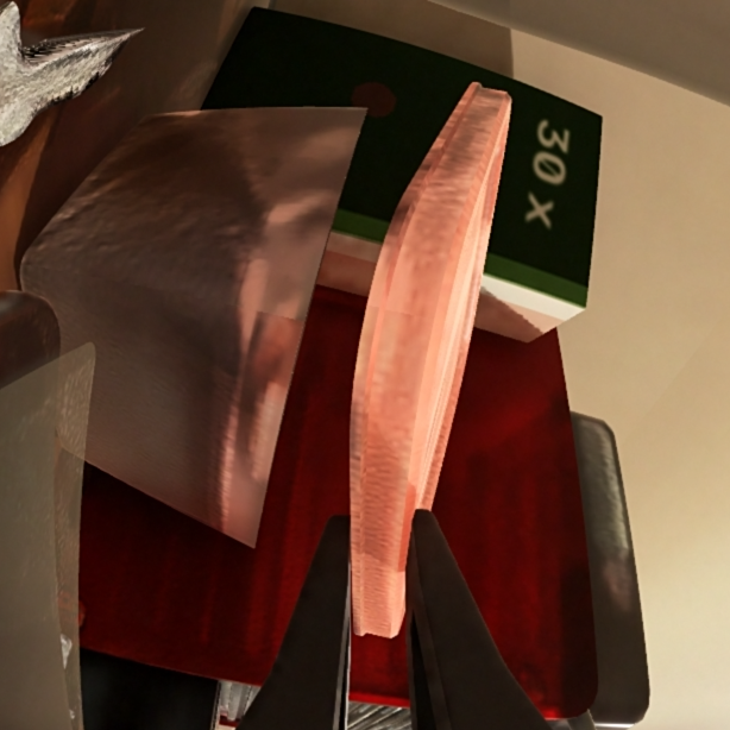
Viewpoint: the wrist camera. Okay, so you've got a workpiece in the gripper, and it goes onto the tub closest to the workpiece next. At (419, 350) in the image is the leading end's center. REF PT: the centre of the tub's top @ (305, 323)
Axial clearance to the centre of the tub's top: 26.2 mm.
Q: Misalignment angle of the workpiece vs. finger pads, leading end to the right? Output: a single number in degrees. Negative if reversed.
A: -75

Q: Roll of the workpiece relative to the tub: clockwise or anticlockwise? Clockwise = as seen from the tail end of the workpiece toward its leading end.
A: Clockwise

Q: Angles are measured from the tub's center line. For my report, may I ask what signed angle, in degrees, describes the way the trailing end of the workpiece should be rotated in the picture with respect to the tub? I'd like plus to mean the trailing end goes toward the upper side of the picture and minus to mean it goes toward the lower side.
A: -3°

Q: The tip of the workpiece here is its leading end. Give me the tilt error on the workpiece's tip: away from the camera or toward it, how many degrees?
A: Away from the camera, 17°

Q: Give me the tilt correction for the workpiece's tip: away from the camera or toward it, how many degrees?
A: Toward the camera, 17°

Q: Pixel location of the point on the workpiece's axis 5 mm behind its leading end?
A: (441, 354)

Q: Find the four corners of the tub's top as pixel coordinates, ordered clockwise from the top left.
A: (374, 86), (250, 571), (305, 324), (304, 320)

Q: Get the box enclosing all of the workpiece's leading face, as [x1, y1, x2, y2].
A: [349, 64, 482, 662]

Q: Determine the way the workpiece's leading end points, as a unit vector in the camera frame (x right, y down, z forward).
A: [-0.97, -0.21, 0.07]

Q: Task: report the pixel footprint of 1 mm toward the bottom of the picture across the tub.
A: 3.8

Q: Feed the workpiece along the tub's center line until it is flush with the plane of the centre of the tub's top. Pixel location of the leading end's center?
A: (305, 321)
